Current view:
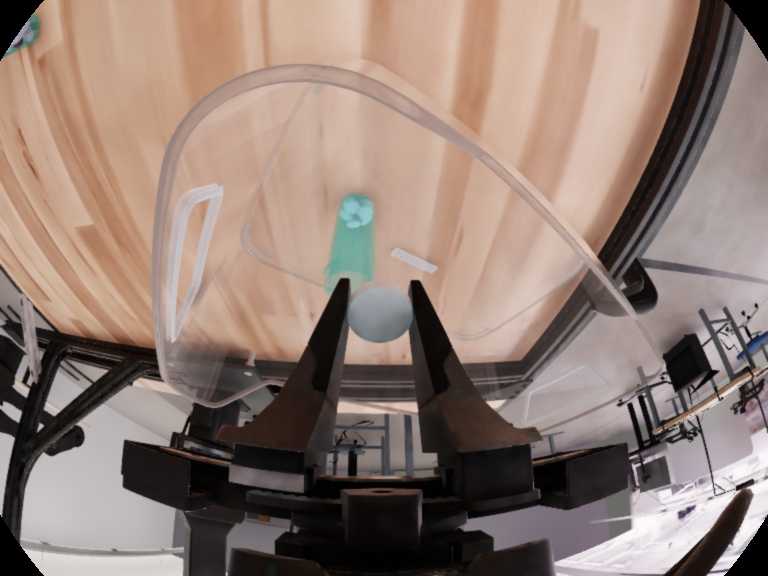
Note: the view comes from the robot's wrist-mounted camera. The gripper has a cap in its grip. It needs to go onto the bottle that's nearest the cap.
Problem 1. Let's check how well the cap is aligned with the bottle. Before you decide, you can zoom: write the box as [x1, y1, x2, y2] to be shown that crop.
[290, 190, 470, 370]
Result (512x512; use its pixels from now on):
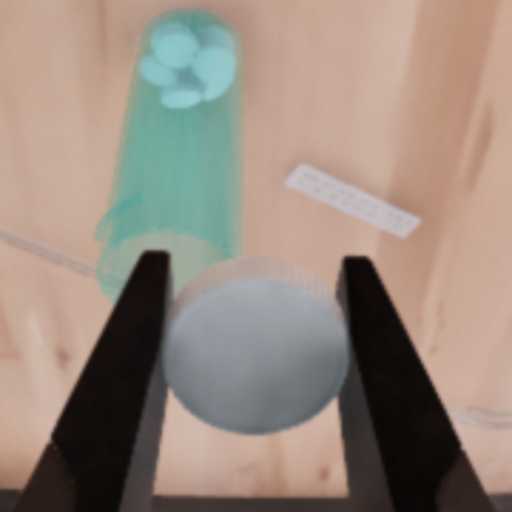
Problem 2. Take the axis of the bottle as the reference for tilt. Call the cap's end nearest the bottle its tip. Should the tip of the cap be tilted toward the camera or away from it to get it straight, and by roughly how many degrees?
Toward the camera, 23°
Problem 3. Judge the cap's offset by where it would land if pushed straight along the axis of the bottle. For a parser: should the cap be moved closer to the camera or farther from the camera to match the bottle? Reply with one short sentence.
It should be moved farther from the camera.
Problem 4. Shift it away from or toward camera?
Away
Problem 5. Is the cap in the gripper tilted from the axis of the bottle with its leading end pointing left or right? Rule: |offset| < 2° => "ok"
ok
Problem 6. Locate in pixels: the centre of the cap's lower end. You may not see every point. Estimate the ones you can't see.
(255, 337)
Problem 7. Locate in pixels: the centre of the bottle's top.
(170, 279)
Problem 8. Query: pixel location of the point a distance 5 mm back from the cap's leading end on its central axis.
(255, 355)
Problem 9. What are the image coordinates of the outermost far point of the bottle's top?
(171, 325)
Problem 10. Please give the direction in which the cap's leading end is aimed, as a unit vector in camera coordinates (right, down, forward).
[-0.02, -0.45, 0.89]
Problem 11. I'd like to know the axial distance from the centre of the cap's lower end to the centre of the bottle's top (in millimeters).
11 mm
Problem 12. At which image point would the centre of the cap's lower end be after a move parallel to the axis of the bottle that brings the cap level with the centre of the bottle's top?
(255, 278)
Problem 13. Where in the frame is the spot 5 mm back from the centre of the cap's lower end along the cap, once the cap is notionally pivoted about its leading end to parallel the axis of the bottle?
(255, 365)
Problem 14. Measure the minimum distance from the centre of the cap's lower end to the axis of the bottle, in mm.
13 mm
